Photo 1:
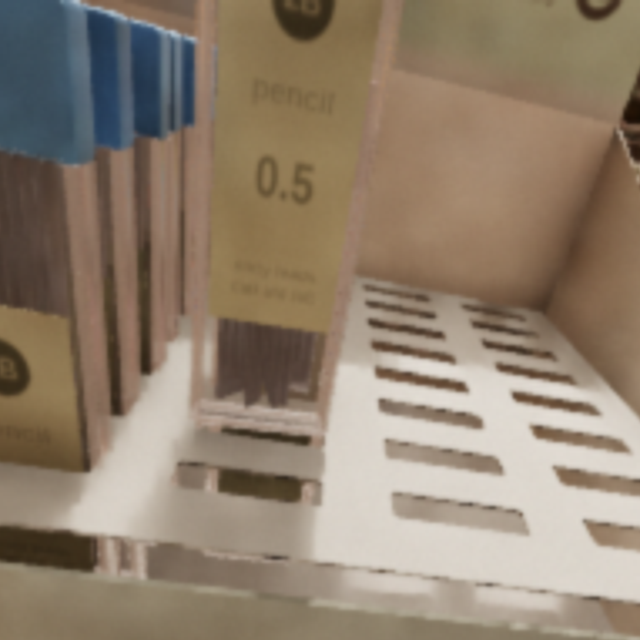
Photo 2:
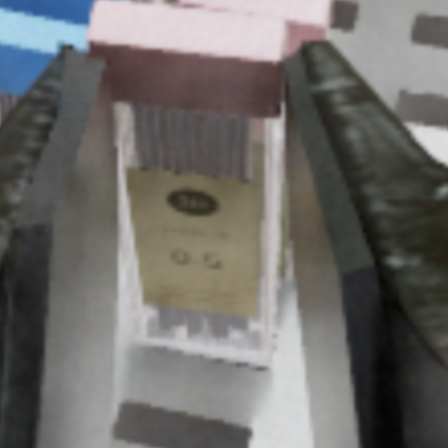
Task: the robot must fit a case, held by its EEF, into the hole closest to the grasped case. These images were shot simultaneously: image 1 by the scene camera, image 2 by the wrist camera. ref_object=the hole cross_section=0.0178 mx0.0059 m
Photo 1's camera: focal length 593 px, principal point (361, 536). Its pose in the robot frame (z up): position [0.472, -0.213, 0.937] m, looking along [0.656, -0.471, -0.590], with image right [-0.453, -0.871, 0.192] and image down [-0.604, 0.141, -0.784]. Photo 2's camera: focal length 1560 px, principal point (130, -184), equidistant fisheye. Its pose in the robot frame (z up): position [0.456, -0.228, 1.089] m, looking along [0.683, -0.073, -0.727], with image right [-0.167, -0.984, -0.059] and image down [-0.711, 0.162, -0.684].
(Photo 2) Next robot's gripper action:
Twist the case 5° clockwise, as seen from its rear end. Then push it straight in.

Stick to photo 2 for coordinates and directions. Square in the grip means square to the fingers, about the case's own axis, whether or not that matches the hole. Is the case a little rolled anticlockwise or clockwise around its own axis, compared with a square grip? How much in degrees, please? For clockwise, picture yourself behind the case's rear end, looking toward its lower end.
Clockwise, 11°
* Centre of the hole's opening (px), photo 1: (261, 428)
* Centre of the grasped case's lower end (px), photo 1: (259, 421)
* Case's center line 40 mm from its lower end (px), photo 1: (296, 49)
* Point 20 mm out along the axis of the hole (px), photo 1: (277, 277)
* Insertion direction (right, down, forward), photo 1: [-0.19, 0.78, 0.59]
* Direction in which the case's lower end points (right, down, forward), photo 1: [-0.20, 0.77, 0.61]
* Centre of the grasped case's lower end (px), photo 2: (205, 336)
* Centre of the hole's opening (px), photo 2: (209, 338)
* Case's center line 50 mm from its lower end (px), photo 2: (194, 153)
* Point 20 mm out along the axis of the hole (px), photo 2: (206, 272)
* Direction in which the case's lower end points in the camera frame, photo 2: [0.06, 0.66, 0.75]
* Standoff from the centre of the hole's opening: 1.1 mm
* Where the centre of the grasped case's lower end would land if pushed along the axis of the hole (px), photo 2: (205, 339)
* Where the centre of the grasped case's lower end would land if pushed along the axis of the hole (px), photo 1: (258, 429)
